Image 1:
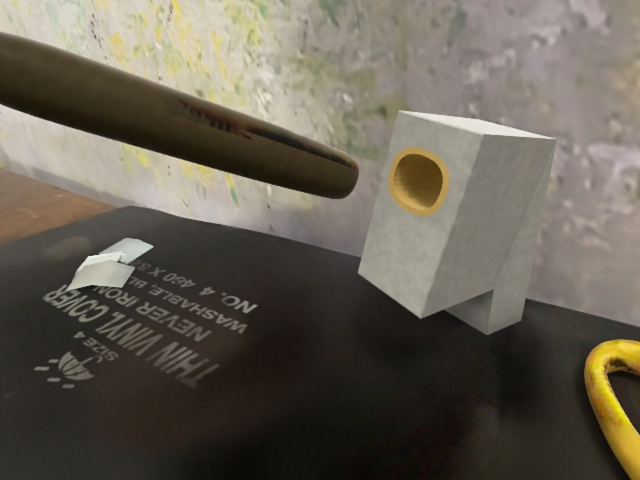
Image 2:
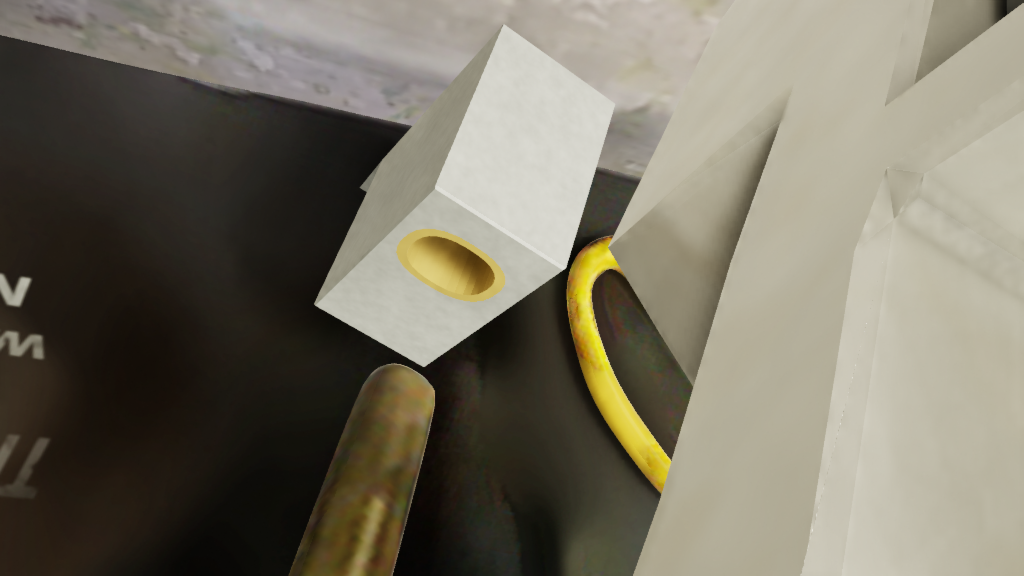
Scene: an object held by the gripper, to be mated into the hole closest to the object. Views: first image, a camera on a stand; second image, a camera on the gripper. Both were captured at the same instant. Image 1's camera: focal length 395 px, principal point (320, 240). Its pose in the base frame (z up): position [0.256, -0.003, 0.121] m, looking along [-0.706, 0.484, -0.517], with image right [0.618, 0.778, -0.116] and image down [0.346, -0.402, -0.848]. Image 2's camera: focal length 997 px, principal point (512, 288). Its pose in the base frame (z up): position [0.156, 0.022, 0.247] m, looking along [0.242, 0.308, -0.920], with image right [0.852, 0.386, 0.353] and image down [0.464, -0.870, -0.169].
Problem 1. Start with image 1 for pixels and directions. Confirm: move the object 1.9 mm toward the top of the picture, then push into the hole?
No. That move goes the wrong way. Tilt the object's rear end 14° toward the bottom of the picture and 4° away from the viewer, pivoting on its leading end. Move the object 1.9 mm toward the bottom of the picture. Then slide it straight in.
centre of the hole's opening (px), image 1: (416, 181)
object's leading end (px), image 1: (345, 177)
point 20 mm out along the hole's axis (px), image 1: (366, 184)
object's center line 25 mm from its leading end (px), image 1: (257, 149)
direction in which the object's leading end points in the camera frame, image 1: [0.73, 0.11, 0.68]
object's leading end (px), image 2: (402, 382)
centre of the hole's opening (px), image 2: (450, 266)
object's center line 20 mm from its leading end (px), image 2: (372, 476)
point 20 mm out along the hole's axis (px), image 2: (416, 355)
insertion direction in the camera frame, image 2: [0.26, -0.78, 0.57]
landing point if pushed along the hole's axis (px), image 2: (450, 260)
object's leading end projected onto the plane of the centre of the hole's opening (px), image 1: (415, 174)
